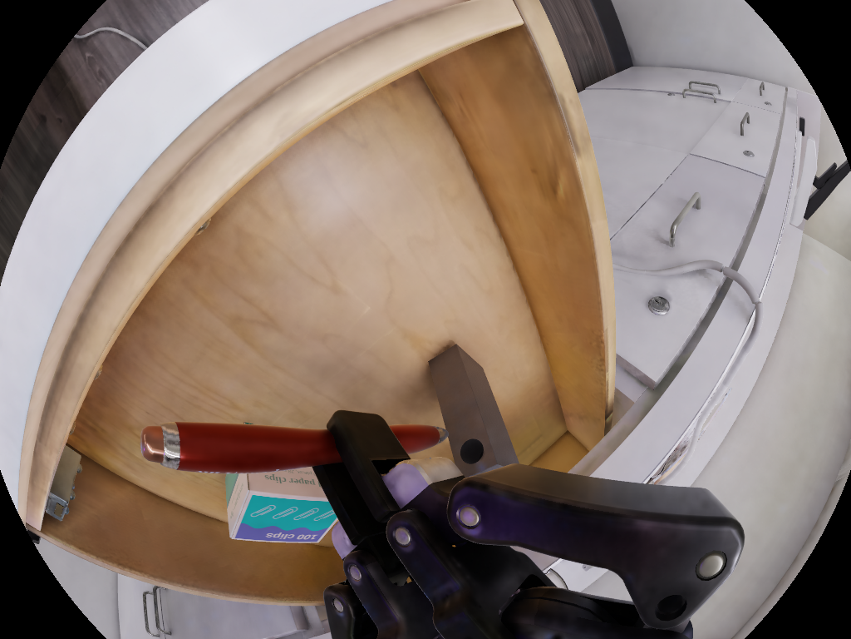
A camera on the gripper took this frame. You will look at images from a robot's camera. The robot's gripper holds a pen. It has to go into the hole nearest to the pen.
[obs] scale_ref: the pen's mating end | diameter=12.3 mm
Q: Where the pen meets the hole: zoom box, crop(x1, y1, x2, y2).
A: crop(380, 370, 520, 510)
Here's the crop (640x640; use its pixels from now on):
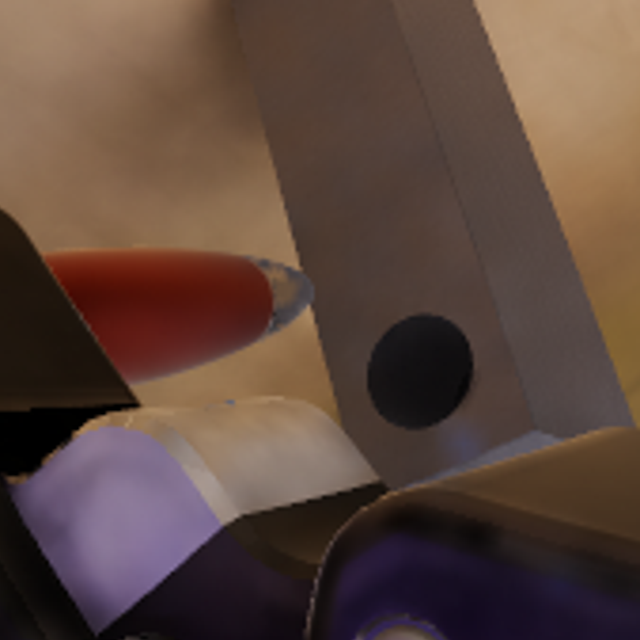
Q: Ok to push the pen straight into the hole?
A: Not yet. Swing the pen's rear end 15° up in the image and 12° away from the camera, pivoting on its leading end. Move the pen 3.3 mm down in the image and 2.4 mm toward the camera. Then guide it straight in.
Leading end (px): [300, 291]
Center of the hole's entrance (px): [419, 371]
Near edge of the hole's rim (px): [467, 391]
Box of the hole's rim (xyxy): [367, 314, 472, 429]
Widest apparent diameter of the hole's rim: 119 px
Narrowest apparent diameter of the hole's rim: 102 px
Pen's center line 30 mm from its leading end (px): [156, 310]
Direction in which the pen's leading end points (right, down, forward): [0.51, 0.25, 0.82]
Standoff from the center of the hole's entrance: 27.8 mm
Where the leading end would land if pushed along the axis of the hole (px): [414, 341]
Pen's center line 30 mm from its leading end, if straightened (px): [137, 215]
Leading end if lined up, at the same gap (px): [304, 324]
